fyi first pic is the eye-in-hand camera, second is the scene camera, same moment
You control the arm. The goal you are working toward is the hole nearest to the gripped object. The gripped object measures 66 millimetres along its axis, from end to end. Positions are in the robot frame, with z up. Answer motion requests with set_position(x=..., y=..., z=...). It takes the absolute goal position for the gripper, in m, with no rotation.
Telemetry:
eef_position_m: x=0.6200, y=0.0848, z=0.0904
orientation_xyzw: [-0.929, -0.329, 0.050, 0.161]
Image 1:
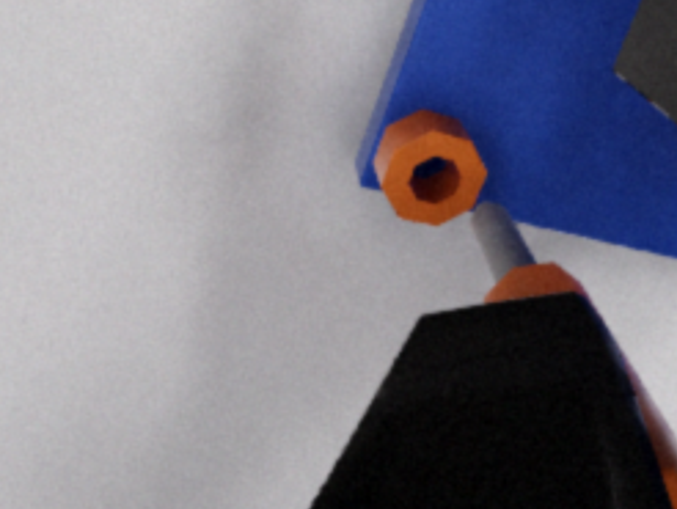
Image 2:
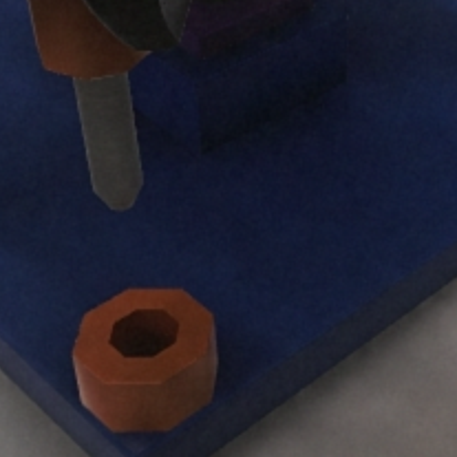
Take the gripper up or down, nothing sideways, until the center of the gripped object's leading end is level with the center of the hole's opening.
set_position(x=0.6200, y=0.0848, z=0.0688)
